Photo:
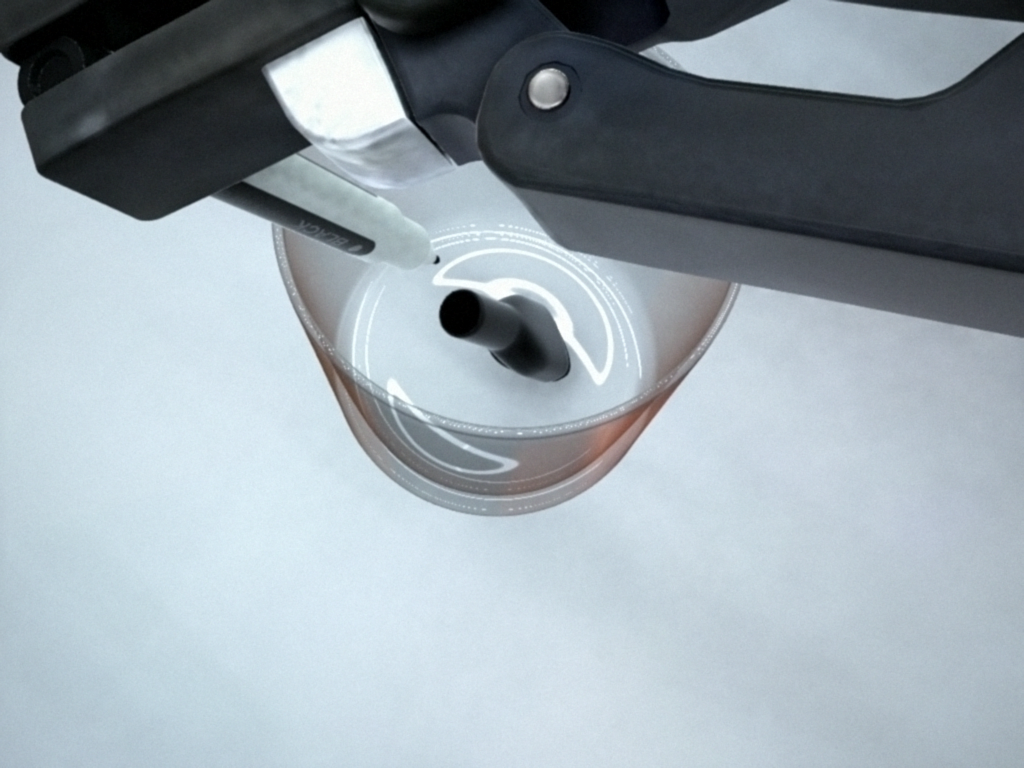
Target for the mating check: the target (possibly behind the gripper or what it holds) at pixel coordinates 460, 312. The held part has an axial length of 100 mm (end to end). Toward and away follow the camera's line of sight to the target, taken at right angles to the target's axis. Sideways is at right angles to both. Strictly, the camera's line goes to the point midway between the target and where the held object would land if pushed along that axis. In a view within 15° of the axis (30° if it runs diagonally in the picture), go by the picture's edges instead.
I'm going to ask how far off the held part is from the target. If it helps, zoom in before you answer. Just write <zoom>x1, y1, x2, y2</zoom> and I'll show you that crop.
<zoom>300, 130, 560, 390</zoom>
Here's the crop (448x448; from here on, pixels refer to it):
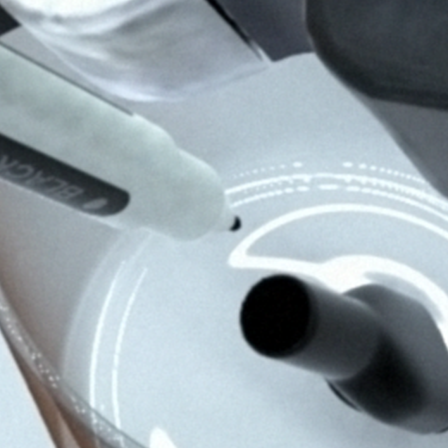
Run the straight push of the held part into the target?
Not yet. Tilt the held part's rear end 4 deg away from the viewer, pivoting on its leading end. Move the held part 7.8 mm toward the bottom of the picture and 1.5 mm away from the viewer. Then slide it straight in.
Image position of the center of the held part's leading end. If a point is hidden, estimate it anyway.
(241, 227)
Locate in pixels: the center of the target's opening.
(276, 315)
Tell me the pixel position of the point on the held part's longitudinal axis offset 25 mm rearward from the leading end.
(136, 177)
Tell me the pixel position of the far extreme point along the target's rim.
(245, 303)
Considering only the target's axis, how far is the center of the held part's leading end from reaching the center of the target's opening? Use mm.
17.4 mm
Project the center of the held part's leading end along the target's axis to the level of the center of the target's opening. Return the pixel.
(310, 257)
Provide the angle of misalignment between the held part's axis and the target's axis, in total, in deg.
4
